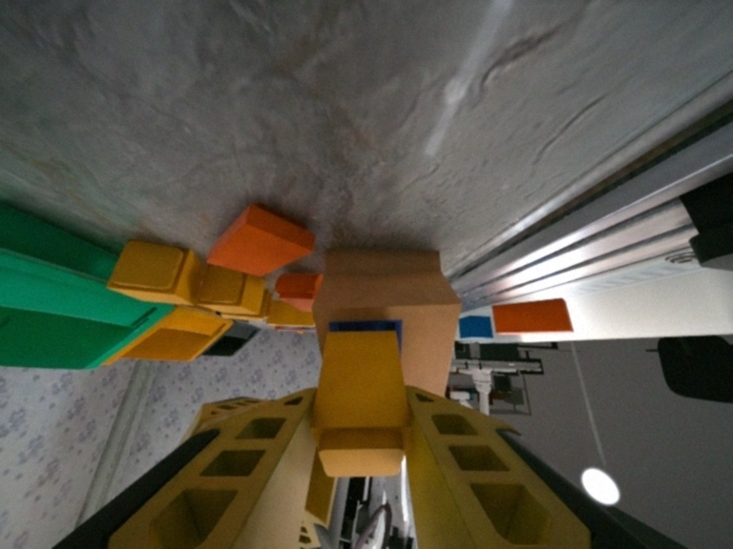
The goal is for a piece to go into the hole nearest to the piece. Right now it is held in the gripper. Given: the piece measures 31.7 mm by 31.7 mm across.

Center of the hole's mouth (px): (367, 347)
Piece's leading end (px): (362, 353)
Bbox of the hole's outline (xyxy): [331, 321, 399, 370]
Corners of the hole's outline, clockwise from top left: (331, 323), (399, 321), (398, 368), (338, 370)
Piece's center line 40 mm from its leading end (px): (361, 452)
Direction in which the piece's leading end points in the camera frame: [-0.01, -0.55, 0.83]
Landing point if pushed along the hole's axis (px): (362, 347)
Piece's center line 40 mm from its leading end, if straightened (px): (359, 446)

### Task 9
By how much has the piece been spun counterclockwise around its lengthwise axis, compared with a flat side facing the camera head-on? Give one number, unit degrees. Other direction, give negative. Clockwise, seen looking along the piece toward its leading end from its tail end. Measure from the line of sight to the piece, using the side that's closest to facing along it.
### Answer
1.4

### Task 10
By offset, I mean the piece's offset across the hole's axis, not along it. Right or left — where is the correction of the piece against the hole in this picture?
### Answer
Right

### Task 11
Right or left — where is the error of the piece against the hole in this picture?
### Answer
Left

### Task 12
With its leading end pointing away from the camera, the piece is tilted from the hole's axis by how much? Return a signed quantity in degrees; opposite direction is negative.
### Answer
-6.0

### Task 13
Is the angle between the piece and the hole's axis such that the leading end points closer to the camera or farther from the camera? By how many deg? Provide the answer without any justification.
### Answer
Closer, 6.0°
